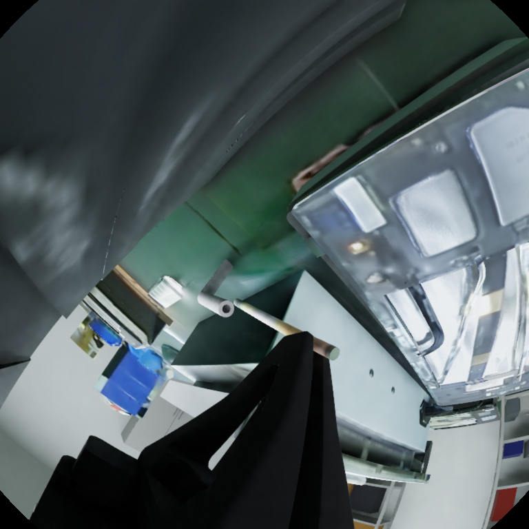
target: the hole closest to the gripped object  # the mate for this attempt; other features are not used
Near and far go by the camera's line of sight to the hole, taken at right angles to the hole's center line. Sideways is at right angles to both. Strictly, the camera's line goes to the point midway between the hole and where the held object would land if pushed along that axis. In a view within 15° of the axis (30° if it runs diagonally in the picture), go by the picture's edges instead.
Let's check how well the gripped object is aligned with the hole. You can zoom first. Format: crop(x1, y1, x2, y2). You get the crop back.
crop(190, 250, 290, 350)
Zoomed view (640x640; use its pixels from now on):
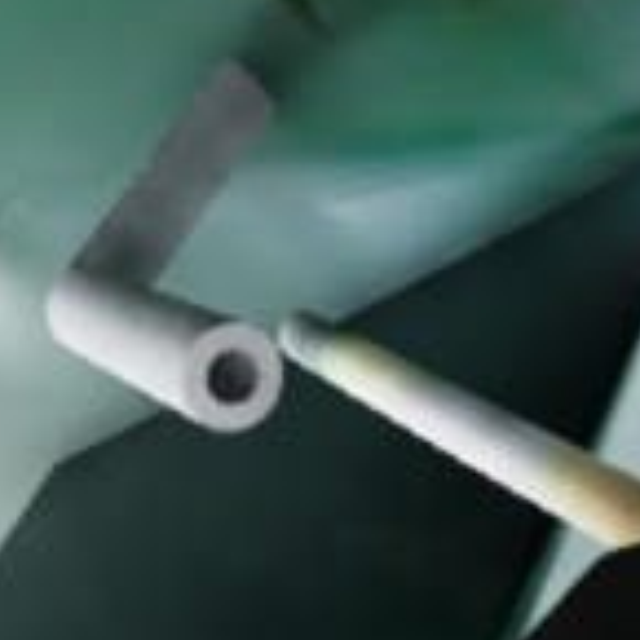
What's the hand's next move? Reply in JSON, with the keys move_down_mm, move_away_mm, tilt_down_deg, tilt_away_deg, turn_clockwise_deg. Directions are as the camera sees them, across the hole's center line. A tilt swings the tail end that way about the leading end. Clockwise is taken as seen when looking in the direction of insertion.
{"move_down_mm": 6.4, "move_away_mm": -3.4, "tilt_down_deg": -4, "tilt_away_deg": 1, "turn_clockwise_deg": 0}
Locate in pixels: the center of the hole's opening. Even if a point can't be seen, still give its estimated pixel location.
(232, 377)
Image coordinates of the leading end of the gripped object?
(300, 334)
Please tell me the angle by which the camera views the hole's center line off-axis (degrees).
25 degrees
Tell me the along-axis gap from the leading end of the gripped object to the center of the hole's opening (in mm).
3 mm
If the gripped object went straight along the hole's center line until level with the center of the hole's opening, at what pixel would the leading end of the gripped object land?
(286, 328)
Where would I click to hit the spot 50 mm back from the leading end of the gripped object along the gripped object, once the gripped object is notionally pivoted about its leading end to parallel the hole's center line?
(608, 438)
